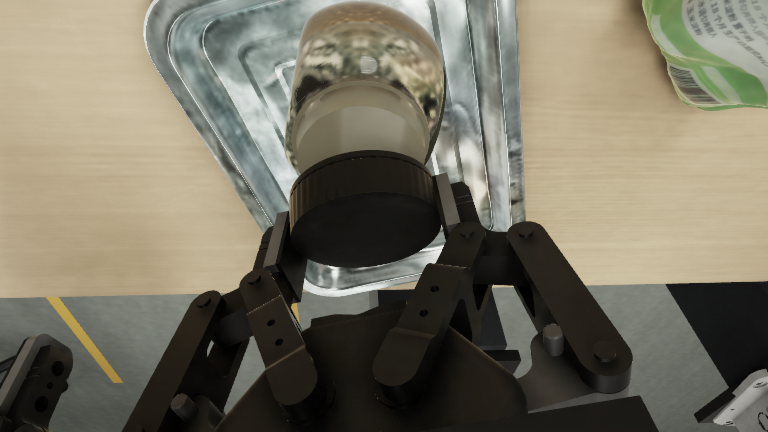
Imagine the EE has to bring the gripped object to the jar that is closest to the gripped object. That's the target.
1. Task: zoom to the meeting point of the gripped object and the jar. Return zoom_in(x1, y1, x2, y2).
zoom_in(220, 70, 450, 300)
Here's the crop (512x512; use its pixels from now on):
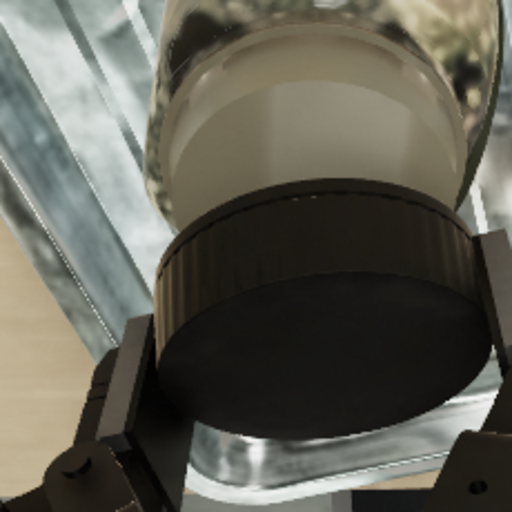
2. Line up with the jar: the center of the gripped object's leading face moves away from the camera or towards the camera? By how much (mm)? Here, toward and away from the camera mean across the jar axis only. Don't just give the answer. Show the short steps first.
Leading end at (318, 281), jar at (315, 206)
Gap along the axis ≈ 8.2 mm
Pushed straight on, it lands at (317, 254)
Its miss has a component of 48.5 px away from the camera
Scale that way ≈ 3.93 px/mm
Offset = 48.5 / 3.93 = 12.3 mm
Answer: Towards, 12.3 mm
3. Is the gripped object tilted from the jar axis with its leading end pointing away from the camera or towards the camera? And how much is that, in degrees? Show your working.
If it were straight, the gripped object would be seen about 42° from end-on
It's seen about 56° from end-on
Its rear end leans 56 - 42 = 14° away from the camera, so its leading end points towards the camera
Answer: Towards, 14°
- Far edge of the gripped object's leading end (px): (319, 361)
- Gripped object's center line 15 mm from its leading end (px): (326, 347)
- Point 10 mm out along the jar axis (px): (316, 239)
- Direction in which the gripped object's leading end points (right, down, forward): [-0.13, -0.85, 0.52]
